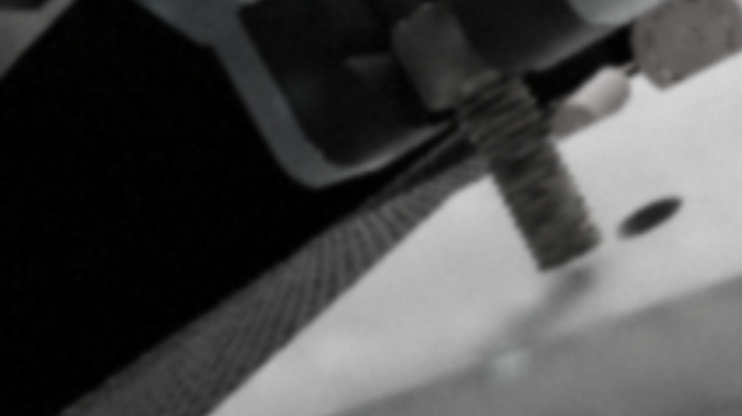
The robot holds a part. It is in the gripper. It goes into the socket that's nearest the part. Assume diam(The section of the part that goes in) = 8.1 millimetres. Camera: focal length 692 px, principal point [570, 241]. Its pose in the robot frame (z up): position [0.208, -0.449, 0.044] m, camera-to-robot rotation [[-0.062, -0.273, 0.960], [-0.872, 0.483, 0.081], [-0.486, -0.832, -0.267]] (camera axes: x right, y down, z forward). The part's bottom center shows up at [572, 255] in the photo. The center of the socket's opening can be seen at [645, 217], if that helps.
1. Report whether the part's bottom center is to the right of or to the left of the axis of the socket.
Left
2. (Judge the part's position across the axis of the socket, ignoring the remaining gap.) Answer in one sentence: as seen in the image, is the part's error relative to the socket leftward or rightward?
Its error is leftward.
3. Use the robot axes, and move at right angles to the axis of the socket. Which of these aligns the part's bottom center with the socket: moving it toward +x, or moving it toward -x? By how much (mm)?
6.9 mm +x
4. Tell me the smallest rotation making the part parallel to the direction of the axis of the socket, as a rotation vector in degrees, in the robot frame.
[-2, -9, 0]
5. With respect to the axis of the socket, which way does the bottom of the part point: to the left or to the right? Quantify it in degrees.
2° left
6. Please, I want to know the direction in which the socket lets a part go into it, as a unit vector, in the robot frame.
[0.00, 0.00, -1.00]
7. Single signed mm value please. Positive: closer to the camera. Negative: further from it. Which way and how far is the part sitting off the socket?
6.6
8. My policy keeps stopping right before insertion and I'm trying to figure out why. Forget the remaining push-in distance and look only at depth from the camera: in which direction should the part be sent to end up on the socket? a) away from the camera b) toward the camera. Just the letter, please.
a
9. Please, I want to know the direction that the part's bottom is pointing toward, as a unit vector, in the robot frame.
[-0.15, 0.04, -0.99]
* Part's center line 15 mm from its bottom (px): [506, 129]
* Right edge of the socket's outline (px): [679, 198]
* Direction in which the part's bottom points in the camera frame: [0.46, 0.88, 0.12]
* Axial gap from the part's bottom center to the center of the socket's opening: 2.4 mm
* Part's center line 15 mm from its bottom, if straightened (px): [500, 133]
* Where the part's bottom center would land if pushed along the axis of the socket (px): [582, 273]
